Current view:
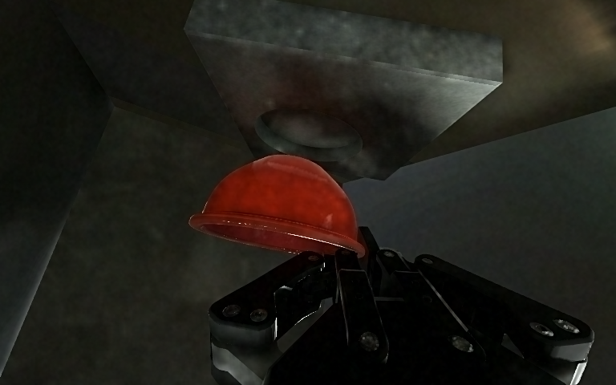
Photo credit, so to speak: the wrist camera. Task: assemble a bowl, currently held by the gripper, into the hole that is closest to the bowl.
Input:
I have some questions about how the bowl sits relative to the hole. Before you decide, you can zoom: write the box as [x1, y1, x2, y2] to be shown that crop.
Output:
[200, 30, 460, 290]
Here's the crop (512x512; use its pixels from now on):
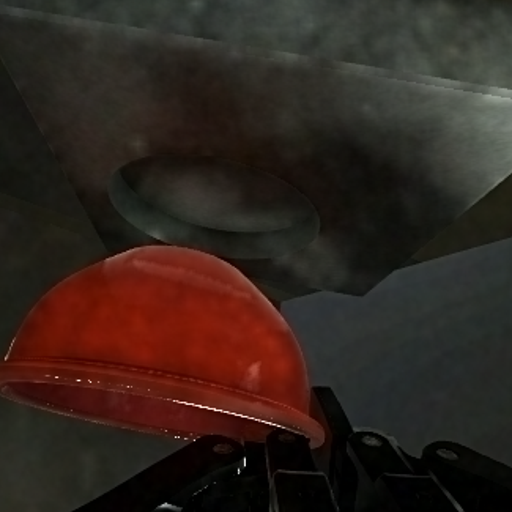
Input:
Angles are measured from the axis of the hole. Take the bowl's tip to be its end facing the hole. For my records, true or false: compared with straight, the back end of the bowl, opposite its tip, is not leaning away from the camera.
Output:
True
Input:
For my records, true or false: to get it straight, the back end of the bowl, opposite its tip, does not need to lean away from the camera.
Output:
False
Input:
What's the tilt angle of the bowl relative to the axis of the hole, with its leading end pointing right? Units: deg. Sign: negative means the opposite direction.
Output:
0
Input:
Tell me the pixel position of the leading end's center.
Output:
(183, 276)
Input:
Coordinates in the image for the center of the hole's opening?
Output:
(212, 217)
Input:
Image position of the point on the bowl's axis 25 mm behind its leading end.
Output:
(170, 340)
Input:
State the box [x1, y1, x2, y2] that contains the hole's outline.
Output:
[108, 153, 320, 259]
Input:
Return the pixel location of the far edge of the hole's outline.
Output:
(203, 254)
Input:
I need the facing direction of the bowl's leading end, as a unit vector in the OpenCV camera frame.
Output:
[0.16, -0.93, 0.33]
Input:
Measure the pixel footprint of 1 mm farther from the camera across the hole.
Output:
1.2
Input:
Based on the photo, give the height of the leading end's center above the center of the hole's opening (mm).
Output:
25.2
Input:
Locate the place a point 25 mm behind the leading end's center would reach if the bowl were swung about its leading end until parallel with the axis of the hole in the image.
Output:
(169, 342)
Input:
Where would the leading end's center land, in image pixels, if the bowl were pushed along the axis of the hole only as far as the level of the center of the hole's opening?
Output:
(196, 214)
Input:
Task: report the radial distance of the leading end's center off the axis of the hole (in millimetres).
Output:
6.4
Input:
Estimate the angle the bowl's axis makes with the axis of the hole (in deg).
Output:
6
